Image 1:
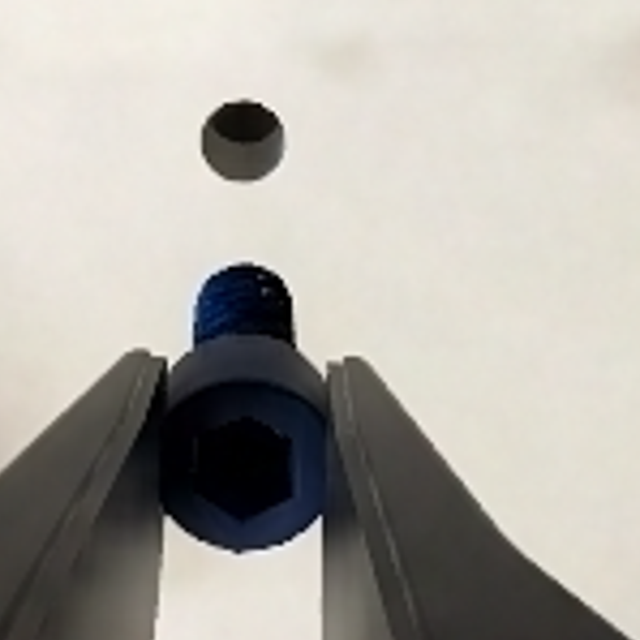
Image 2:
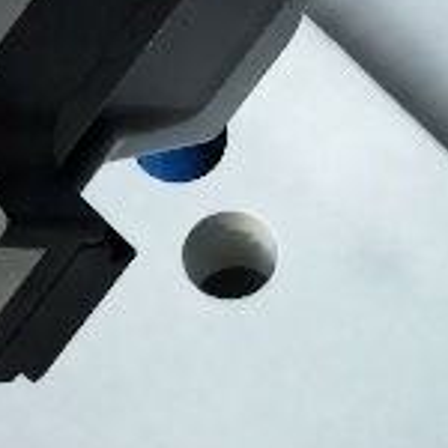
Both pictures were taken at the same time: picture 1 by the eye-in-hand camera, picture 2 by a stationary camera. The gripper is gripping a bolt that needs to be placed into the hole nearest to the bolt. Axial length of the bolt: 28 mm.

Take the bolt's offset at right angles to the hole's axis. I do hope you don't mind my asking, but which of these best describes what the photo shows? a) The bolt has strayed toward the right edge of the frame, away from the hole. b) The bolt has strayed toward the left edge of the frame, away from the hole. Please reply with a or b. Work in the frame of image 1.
a
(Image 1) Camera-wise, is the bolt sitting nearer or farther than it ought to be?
farther
